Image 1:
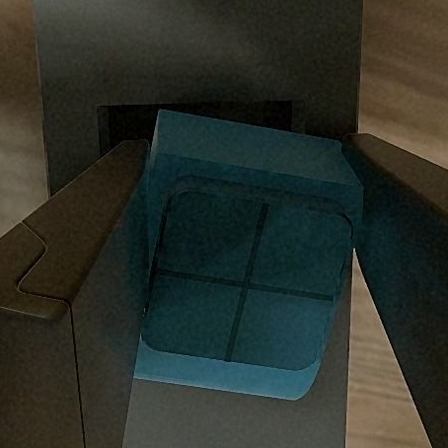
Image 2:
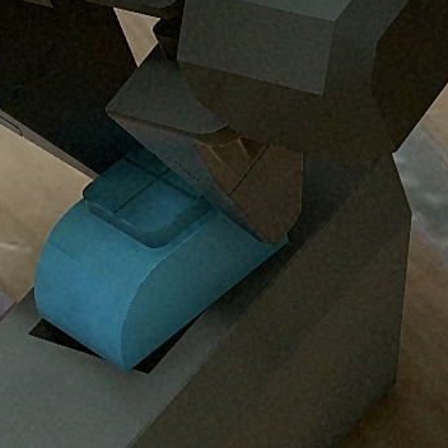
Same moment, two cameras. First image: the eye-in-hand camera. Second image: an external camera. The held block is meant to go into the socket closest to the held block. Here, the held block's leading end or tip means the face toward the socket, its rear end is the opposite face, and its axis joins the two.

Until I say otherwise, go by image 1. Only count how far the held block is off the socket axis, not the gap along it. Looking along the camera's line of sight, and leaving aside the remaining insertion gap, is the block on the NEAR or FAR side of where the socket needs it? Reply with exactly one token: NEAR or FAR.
FAR

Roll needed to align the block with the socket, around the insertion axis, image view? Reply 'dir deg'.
ccw 13

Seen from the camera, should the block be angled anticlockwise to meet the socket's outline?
Yes

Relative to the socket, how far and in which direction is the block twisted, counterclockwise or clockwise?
It's twisted 13° clockwise.

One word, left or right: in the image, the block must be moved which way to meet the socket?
left

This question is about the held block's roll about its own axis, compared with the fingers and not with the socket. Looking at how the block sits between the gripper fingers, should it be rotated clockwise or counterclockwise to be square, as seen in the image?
Counterclockwise

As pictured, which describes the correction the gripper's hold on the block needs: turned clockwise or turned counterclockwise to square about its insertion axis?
It needs to be turned counterclockwise.
